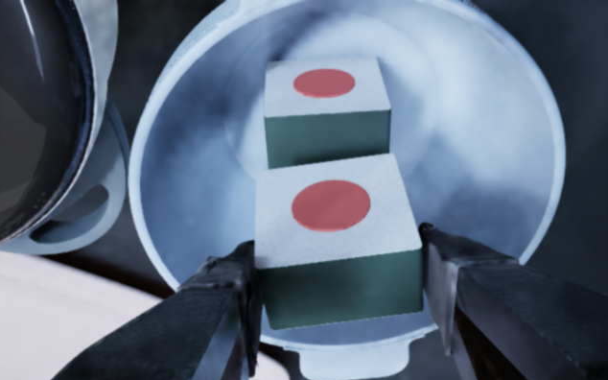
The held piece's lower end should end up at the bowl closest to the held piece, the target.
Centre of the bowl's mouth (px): x=350, y=204
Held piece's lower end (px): x=328, y=192
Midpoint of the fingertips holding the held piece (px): x=337, y=242
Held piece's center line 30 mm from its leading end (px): x=339, y=273
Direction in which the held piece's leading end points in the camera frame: [-0.05, -0.61, 0.79]
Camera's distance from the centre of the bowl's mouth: 16.9 cm
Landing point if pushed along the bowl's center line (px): x=328, y=187

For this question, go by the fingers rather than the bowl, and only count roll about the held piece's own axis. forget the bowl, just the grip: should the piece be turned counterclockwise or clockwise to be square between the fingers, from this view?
clockwise

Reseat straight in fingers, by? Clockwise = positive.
+5°

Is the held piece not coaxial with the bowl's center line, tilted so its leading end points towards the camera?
Yes

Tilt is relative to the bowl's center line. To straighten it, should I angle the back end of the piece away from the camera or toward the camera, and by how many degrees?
Toward the camera, 2 degrees

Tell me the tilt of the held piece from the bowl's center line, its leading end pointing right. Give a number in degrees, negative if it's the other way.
1

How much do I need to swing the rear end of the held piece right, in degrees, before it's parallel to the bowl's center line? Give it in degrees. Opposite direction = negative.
1

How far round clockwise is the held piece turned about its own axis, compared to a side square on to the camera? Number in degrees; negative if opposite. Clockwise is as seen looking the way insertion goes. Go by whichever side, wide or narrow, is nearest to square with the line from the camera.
0

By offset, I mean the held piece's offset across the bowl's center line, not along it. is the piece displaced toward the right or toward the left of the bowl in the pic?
toward the left

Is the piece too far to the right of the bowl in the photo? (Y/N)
N

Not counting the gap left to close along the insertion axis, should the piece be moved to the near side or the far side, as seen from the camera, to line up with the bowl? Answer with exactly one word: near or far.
far

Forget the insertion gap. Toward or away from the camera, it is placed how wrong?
Too much toward the camera
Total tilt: 3 degrees
